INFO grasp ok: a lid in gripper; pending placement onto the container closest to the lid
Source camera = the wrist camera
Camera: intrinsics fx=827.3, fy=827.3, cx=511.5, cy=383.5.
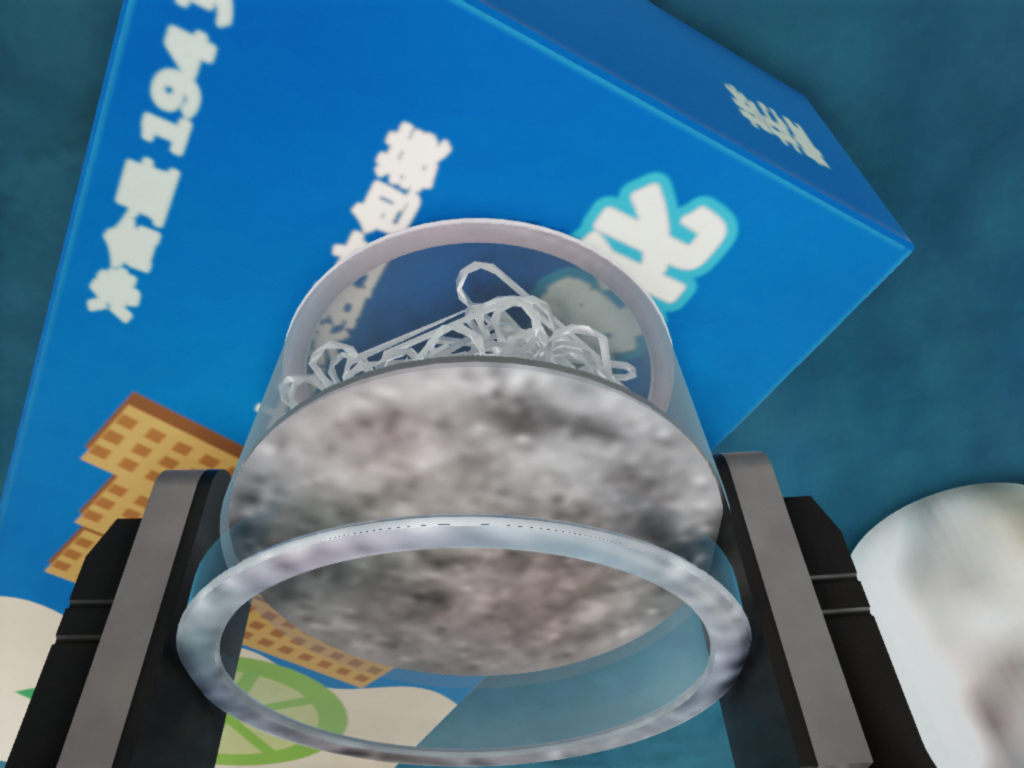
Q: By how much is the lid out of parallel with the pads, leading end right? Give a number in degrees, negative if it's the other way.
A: 1
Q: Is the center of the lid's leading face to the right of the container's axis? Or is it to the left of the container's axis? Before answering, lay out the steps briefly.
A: Leading end at [468, 623], container at [478, 549]
Gap along the axis ≈ 7.3 mm
Pushed straight on, it lands at [470, 570]
Its miss has a component of 8.2 px left
Scale that way ≈ 8.43 px/mm
Offset = 8.2 / 8.43 = 1.0 mm
=> Left
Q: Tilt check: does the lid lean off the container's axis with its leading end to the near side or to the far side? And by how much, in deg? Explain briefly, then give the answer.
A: Leading end at [468, 623]
10 mm back along its center line: [467, 711]
If it were straight, that would be at [467, 707]
The difference has a component of 5.6 px to the far side
At about 4.72 px/mm, that's 5.6 / 4.72 = 1.2 mm
Its rear end leans asin(1.2 / 10) = 7° that way, so its leading end points to the near side
=> 7 degrees to the near side
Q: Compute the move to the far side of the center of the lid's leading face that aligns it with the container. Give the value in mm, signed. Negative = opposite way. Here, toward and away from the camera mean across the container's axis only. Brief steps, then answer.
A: Leading end at [468, 623], container at [478, 549]
Gap along the axis ≈ 7.3 mm
Pushed straight on, it lands at [470, 570]
Its miss has a component of 20.7 px to the far side
Scale that way ≈ 5.18 px/mm
Offset = 20.7 / 5.18 = 4.0 mm
=> -4.0
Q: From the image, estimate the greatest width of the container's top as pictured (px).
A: 508
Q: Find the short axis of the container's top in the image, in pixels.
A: 322
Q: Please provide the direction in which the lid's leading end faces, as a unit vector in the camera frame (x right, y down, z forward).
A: [-0.02, -0.74, 0.67]
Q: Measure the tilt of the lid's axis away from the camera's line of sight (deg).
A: 64
